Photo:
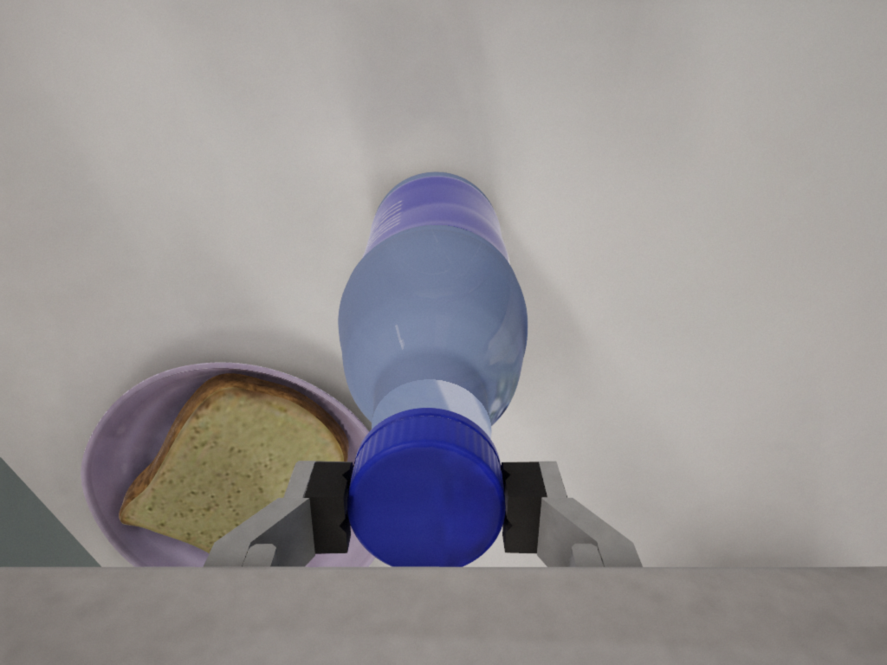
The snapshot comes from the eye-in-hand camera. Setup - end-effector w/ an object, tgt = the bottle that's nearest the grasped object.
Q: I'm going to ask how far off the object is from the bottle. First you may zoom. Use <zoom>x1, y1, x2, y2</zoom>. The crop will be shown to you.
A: <zoom>300, 340, 540, 580</zoom>
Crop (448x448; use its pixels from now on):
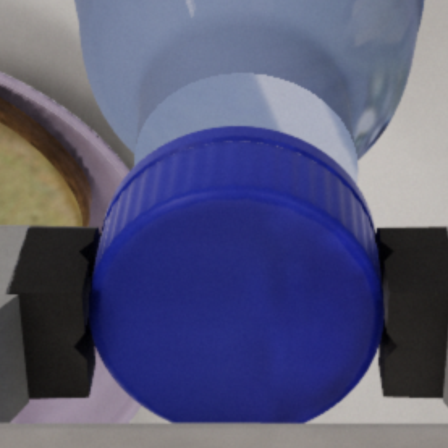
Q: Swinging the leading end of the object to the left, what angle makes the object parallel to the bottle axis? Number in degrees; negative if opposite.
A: 1
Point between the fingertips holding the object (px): [238, 258]
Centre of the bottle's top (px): [247, 170]
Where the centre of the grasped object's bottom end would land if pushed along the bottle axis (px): [239, 205]
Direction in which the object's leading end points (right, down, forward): [0.00, -0.32, 0.95]
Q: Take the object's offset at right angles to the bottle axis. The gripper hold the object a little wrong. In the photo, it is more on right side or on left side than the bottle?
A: Left side
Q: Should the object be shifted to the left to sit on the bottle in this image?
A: No
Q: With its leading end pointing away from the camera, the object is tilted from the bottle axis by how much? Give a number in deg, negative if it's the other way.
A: 6
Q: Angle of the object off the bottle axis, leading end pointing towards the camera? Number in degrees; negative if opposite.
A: -6
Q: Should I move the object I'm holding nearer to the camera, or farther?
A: I should move it nearer.
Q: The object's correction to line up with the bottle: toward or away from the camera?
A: Toward
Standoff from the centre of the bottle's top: 11 mm
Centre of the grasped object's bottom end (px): [238, 248]
